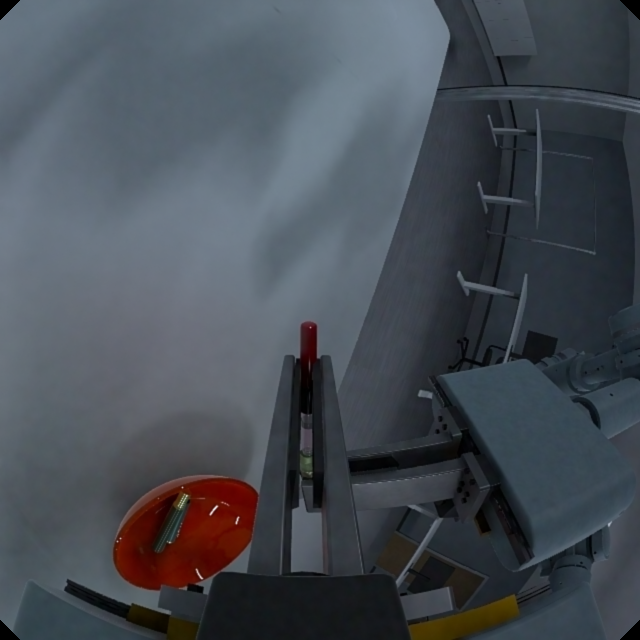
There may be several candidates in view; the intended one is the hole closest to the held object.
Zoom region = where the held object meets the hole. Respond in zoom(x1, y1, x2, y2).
zoom(260, 400, 360, 500)
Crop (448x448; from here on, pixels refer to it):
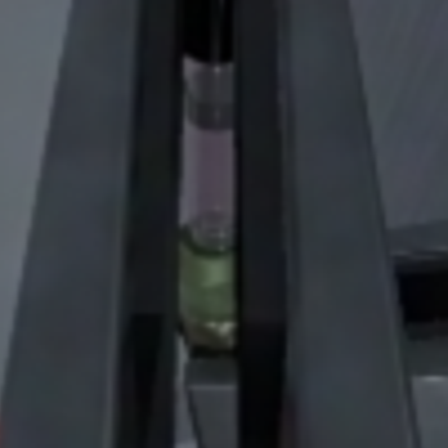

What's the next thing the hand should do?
Tilt the held object's tail end 5° left, pivoting on its leading end. Shift the held object 0.6 mm left and 2.3 mm away from the camera. Then guide it straight in.

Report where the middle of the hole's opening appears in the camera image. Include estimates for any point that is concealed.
(210,234)

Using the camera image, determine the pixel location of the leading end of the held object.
(216,232)

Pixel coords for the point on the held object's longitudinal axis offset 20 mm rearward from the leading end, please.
(215,107)

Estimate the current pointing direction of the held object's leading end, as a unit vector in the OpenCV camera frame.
[-0.02, 0.91, 0.41]

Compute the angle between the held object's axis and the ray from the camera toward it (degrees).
41

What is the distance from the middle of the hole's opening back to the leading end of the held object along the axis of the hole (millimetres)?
2.8

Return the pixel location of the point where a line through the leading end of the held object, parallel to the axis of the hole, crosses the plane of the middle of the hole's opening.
(218,248)
